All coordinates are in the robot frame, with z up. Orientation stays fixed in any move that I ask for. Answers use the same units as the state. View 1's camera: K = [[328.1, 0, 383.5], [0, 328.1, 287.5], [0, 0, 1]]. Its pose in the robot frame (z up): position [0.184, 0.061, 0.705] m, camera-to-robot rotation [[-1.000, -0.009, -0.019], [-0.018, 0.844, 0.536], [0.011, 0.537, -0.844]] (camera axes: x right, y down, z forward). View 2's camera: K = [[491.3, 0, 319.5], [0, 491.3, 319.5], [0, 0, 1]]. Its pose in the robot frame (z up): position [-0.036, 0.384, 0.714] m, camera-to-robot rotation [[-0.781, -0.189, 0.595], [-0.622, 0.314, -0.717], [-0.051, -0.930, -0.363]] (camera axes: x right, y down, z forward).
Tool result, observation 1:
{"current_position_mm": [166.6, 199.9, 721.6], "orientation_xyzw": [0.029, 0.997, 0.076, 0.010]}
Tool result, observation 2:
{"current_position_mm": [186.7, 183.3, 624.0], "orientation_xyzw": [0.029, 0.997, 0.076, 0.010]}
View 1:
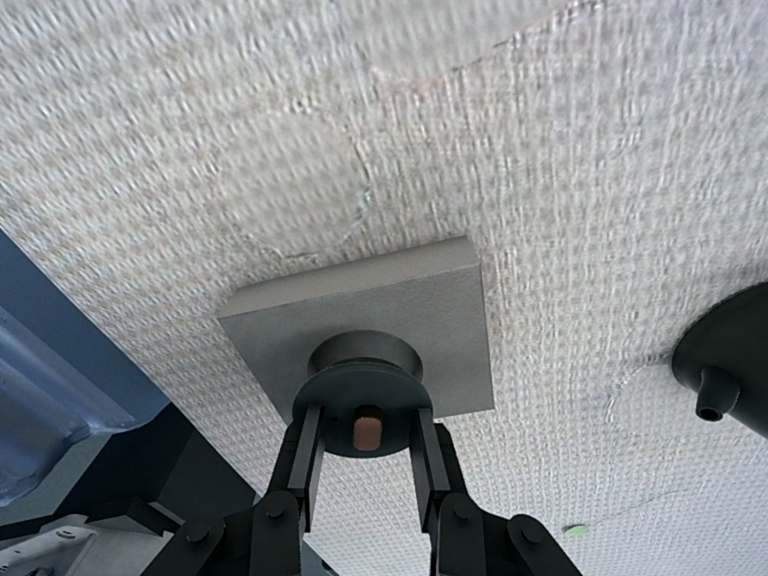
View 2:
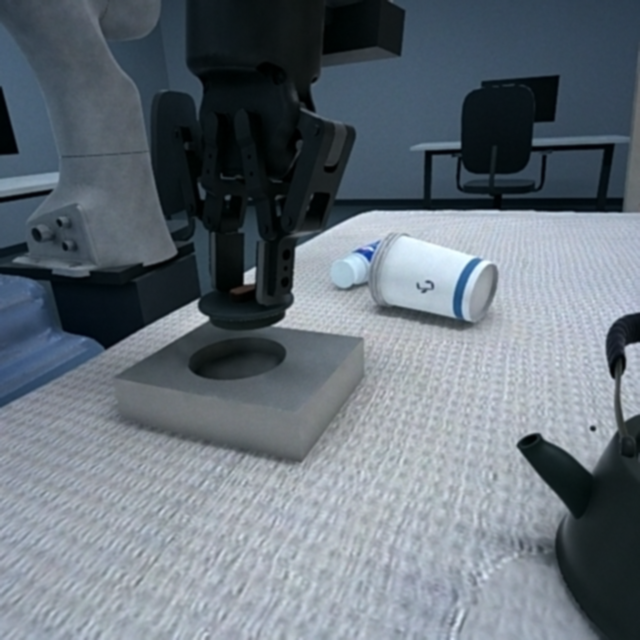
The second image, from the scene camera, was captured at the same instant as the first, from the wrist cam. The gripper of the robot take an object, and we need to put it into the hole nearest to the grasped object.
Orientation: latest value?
[0.029, 0.997, 0.076, 0.010]
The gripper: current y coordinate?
183.3
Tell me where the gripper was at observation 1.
[166.6, 199.9, 721.6]
